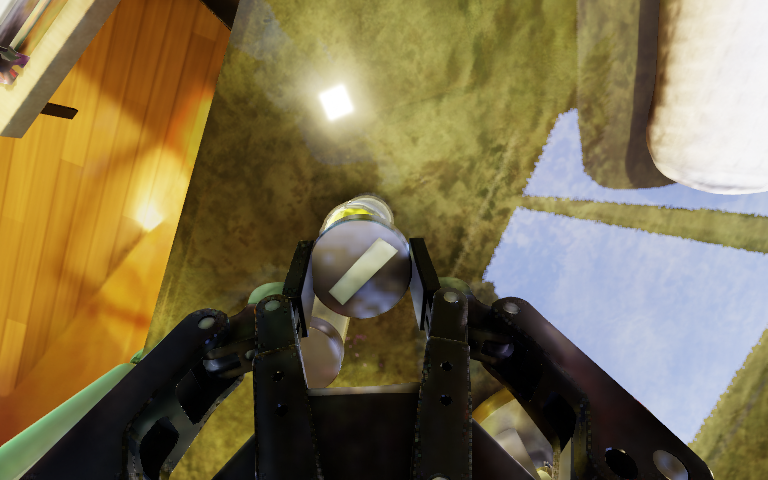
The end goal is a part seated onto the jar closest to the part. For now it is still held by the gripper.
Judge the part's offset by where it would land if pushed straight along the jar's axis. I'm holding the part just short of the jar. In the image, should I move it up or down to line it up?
up

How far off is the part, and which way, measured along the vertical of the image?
4.3 mm toward the bottom

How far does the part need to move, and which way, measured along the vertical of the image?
4.3 mm toward the top

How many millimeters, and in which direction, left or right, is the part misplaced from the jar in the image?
6.8 mm, right

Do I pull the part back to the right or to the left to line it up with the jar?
left

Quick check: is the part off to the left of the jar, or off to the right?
It's off to the right.
